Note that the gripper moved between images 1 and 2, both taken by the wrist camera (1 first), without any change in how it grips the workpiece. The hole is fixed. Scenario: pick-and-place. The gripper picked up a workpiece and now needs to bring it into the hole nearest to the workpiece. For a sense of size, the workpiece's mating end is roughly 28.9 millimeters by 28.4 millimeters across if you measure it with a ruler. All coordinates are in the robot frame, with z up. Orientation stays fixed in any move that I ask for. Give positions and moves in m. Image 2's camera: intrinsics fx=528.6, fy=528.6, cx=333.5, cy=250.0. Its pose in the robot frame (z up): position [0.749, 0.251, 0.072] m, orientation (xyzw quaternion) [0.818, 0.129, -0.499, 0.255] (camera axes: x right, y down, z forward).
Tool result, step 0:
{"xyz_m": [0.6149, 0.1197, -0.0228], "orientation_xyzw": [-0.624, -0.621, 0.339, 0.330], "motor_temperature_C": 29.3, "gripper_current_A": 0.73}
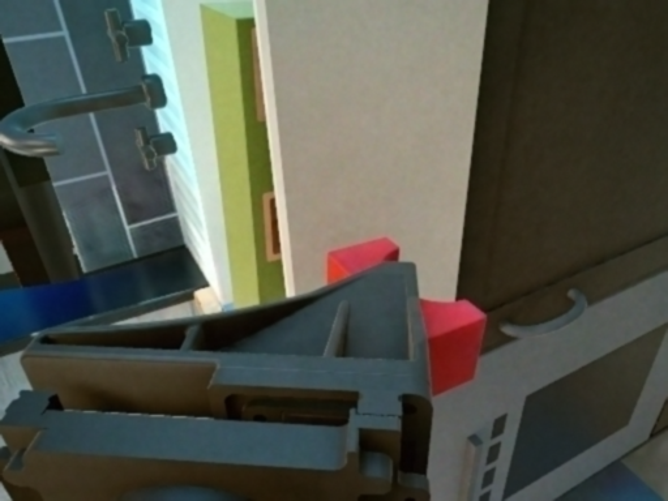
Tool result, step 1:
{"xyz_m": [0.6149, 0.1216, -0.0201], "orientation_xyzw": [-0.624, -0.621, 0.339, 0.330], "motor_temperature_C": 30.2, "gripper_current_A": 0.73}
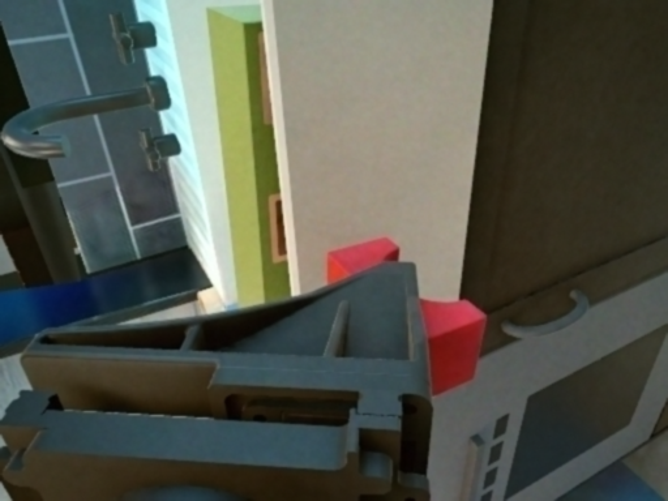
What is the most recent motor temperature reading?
30.2 C
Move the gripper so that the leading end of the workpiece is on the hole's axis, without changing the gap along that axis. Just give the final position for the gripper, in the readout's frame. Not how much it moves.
[0.6149, 0.1187, -0.0222]
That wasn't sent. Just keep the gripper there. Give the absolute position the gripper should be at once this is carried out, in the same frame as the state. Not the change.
[0.6149, 0.1216, -0.0201]
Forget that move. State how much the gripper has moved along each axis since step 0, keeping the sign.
[0.0000, 0.0019, 0.0027]
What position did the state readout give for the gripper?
[0.6149, 0.1216, -0.0201]
